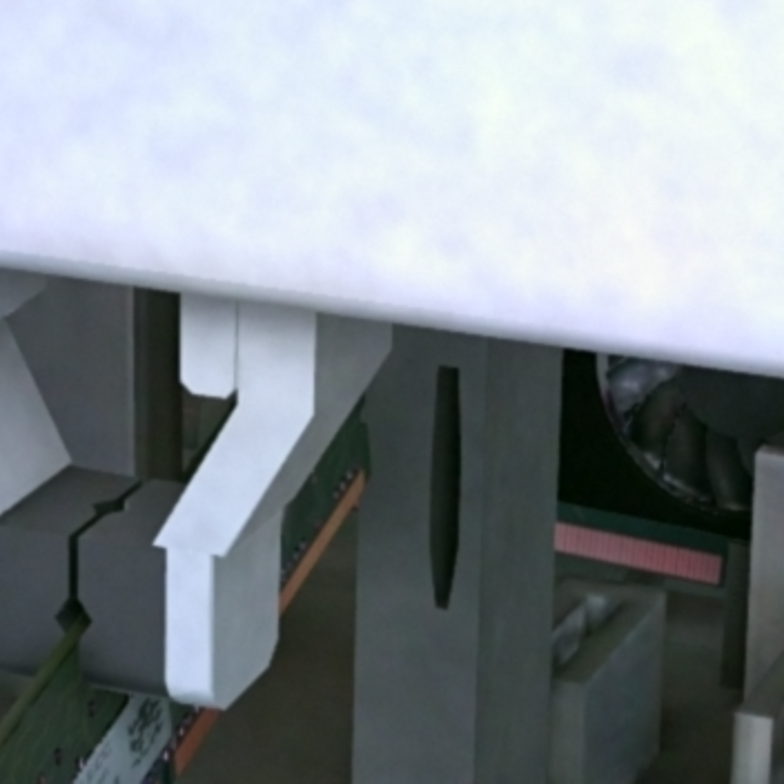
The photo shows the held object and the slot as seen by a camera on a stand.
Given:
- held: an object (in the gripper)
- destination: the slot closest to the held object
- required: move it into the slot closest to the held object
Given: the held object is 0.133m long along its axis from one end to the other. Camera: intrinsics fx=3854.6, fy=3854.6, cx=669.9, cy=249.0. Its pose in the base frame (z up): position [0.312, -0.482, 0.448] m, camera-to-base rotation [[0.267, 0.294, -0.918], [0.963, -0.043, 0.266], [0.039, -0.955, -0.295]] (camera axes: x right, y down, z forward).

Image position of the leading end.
(357, 366)

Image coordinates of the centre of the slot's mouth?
(445, 489)

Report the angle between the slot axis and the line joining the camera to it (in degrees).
29°

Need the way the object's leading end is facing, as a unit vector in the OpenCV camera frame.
[0.29, -0.50, 0.82]

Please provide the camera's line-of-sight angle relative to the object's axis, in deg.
39°

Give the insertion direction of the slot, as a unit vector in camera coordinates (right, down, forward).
[0.31, -0.27, 0.91]

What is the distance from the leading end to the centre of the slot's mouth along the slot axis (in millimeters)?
12.0 mm

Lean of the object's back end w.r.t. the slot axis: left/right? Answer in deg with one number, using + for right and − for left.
0

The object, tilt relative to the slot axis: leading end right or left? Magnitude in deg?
0°

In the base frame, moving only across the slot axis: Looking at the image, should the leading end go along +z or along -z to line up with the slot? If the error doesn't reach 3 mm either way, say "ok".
-z

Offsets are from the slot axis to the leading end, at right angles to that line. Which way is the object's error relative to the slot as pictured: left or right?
Left

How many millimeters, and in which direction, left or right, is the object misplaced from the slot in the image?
6.0 mm, left

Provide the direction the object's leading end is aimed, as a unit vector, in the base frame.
[-0.82, 0.52, 0.25]

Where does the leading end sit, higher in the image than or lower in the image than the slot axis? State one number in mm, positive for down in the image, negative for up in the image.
-18.8

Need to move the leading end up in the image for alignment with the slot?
no

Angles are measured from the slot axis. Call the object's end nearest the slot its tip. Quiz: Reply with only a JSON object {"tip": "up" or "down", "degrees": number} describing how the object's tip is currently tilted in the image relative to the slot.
{"tip": "up", "degrees": 14}

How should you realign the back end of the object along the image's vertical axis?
Tilt it up

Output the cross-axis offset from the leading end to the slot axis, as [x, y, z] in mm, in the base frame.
[3.7, 5.6, -18.5]

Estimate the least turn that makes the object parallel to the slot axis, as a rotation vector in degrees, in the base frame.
[-8, -12, -1]

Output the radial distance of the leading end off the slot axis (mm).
19.7 mm
